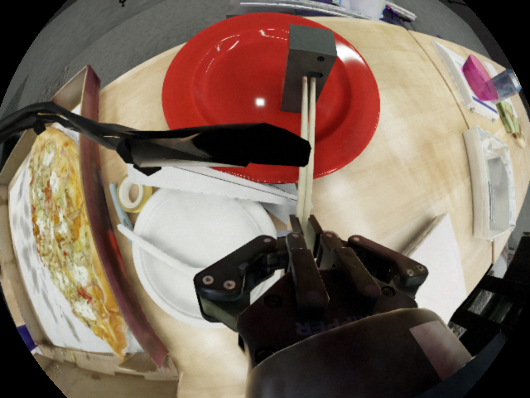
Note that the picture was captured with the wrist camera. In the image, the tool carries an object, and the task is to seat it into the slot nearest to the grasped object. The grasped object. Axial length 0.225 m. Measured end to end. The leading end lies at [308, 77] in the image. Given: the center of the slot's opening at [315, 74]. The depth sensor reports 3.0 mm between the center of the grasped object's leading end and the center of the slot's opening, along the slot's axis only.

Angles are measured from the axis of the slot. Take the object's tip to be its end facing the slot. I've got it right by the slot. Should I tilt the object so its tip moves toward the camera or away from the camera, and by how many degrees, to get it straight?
Tip away from the camera, 18°

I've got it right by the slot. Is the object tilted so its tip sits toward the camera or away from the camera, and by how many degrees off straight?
Tip toward the camera, 18°

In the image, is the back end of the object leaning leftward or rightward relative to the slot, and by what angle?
Leftward, 2°

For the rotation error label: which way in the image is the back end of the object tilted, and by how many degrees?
Left, 2°
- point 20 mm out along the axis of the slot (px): [316, 93]
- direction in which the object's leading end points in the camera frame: [0.04, -0.97, -0.24]
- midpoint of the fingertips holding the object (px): [299, 224]
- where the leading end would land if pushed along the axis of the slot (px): [308, 74]
